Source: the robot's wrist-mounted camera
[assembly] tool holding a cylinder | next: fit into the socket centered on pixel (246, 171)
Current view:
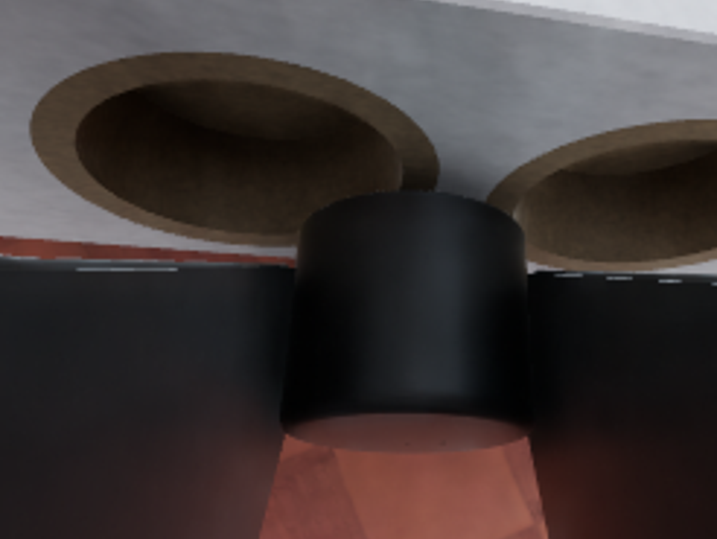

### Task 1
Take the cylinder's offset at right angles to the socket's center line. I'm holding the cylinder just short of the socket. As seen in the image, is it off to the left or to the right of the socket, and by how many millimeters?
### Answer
To the right, 19.9 mm

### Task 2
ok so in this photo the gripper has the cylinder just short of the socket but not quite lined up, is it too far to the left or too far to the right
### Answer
too far to the right

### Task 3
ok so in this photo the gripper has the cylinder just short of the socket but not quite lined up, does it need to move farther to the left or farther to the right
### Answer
farther to the left

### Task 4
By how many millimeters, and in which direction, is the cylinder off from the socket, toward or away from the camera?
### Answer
12.8 mm away from the camera

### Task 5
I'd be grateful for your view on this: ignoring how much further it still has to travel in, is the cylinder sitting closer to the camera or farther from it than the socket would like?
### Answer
farther
